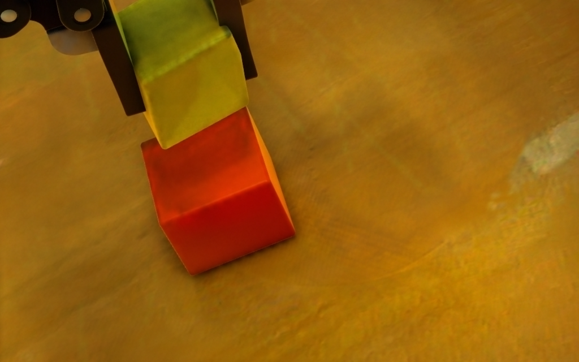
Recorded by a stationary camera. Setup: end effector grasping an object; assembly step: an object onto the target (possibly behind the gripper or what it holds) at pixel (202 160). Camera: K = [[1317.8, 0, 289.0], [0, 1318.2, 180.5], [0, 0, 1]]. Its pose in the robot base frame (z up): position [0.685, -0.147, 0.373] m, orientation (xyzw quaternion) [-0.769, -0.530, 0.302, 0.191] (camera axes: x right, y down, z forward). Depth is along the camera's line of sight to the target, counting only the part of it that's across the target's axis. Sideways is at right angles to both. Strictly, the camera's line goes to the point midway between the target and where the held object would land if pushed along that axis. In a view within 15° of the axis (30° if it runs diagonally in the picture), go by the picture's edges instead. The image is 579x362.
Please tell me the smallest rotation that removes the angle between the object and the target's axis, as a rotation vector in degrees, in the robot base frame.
[0, 1, 0]
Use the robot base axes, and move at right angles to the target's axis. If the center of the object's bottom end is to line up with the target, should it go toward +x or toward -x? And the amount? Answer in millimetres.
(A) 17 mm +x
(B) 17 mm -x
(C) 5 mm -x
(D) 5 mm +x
D
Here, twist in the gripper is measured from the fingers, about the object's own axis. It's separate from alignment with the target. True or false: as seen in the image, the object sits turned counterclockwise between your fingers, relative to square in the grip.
True
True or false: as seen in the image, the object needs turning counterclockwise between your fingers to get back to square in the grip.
False
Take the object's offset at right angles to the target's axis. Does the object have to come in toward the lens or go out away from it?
in
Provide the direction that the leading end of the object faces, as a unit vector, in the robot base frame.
[0.02, 0.00, -1.00]
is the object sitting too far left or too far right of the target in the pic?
too far right
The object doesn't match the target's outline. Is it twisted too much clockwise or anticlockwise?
anticlockwise
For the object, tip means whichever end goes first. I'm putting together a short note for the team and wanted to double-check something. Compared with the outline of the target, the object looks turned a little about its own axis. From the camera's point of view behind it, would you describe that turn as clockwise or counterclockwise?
Counterclockwise
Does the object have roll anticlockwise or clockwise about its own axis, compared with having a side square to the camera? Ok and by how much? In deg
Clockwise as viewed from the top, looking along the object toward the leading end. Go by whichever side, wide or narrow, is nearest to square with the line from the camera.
anticlockwise, 3°
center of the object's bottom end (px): [188, 95]
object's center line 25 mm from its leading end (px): [160, 37]
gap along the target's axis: 23 mm
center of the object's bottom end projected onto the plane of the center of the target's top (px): [212, 143]
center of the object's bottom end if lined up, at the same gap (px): [178, 112]
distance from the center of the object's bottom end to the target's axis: 7 mm
